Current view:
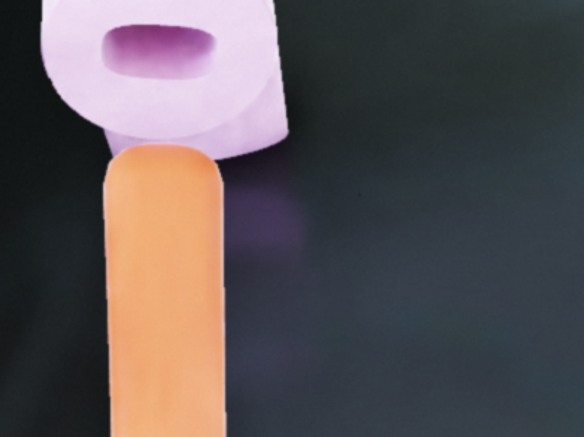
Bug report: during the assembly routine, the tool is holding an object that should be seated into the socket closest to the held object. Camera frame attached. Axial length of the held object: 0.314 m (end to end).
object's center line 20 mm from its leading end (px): [164, 282]
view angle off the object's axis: 63°
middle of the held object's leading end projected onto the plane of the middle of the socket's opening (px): [158, 53]

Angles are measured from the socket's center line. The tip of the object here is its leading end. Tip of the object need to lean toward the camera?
No

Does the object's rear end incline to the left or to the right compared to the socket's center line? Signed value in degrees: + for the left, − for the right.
1
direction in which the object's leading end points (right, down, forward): [-0.03, -0.95, 0.30]
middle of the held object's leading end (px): [162, 149]
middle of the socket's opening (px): [160, 52]
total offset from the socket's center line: 0.3 mm
